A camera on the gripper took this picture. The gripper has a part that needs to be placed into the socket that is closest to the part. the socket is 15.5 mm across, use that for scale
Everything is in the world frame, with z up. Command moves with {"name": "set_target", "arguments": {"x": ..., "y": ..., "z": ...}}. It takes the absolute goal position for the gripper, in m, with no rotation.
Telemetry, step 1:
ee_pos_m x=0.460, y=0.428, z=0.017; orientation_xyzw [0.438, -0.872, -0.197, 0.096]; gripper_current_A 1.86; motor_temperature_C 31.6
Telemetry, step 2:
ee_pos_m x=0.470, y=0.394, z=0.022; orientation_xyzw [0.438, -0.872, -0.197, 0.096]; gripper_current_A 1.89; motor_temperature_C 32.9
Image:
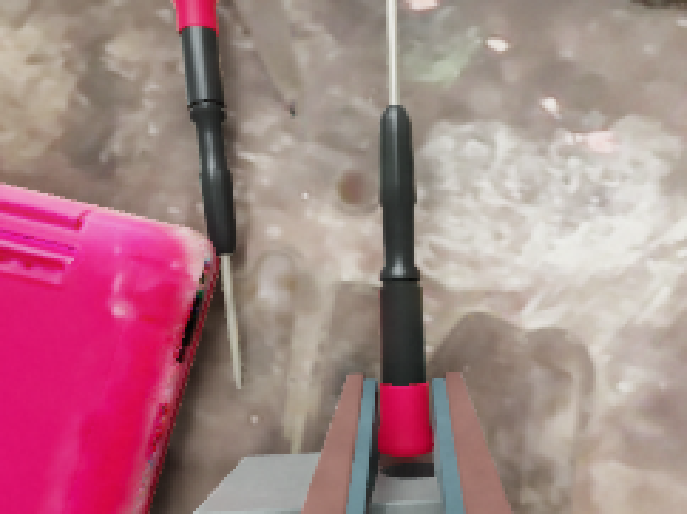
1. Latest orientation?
[0.438, -0.872, -0.197, 0.096]
